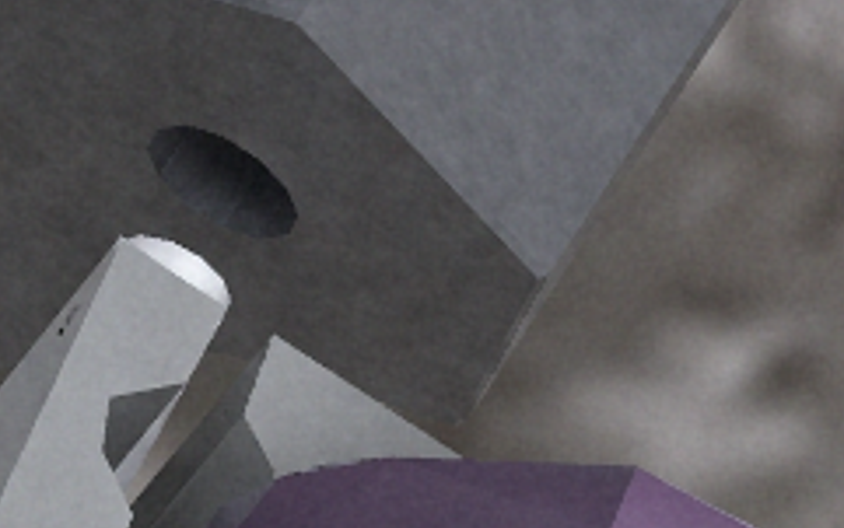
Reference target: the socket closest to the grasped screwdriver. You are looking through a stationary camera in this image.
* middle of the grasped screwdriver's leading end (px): (171, 279)
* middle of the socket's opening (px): (222, 182)
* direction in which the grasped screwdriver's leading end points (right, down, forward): [0.45, -0.75, 0.49]
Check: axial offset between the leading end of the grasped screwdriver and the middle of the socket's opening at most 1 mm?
no
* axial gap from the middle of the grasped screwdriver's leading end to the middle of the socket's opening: 9 mm
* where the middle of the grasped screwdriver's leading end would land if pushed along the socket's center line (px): (238, 179)
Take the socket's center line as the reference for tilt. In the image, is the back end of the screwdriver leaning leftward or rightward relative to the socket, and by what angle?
Rightward, 4°
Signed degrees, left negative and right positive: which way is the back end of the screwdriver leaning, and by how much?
+4°
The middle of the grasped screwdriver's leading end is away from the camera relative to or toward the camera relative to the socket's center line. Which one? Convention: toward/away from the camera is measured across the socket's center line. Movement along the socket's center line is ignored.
toward
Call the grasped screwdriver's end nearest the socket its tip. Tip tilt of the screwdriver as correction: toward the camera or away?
As correction, the tip should be tilted 5° toward the camera.
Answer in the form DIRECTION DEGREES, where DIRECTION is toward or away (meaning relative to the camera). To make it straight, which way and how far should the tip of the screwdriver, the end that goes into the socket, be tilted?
toward 5
